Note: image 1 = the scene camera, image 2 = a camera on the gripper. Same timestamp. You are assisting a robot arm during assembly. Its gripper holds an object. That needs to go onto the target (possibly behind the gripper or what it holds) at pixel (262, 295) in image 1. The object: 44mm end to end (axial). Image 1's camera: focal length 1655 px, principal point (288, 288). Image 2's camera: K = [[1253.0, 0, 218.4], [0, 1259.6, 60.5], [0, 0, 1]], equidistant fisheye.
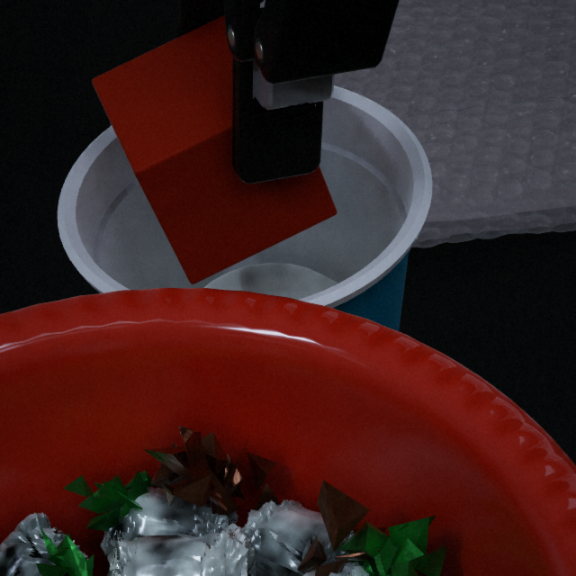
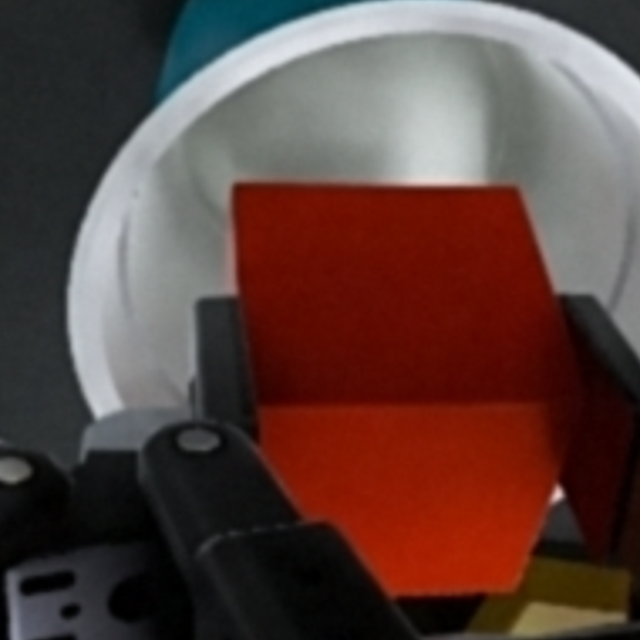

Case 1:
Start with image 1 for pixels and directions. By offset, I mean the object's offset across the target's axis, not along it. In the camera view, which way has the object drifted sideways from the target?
To the left
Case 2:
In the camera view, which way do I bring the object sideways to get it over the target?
To the right
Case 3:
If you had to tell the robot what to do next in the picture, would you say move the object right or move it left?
I'd say move it right.
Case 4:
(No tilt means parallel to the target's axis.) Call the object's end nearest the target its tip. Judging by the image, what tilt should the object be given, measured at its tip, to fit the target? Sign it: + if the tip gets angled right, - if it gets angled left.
-12°
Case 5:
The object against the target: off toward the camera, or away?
away
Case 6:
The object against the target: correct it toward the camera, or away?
toward the camera
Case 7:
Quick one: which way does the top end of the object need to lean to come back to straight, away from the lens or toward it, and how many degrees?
Away from the lens, 2°
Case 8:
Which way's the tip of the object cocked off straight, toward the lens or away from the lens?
Away
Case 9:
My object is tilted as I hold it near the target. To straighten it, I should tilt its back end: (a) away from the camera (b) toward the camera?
a
